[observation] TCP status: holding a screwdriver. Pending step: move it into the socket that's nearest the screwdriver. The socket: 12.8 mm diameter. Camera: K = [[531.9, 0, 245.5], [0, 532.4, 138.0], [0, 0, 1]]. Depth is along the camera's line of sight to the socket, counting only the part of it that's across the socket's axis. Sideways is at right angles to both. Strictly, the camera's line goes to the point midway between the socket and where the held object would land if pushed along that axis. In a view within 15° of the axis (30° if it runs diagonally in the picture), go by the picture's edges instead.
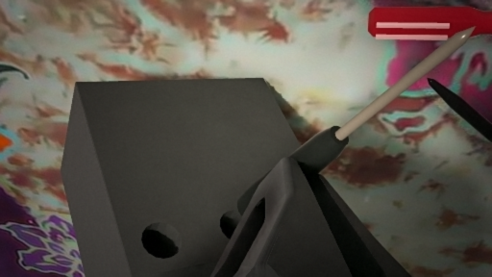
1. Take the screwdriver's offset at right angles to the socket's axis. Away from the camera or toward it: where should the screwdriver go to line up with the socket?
Away from it

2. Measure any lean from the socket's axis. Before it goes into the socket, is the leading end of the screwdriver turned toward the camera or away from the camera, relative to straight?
away

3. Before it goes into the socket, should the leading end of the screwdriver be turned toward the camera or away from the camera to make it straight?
toward

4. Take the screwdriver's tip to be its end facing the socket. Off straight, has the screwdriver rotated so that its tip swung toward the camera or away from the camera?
Away from the camera

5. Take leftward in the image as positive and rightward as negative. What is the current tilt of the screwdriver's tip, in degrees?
12°
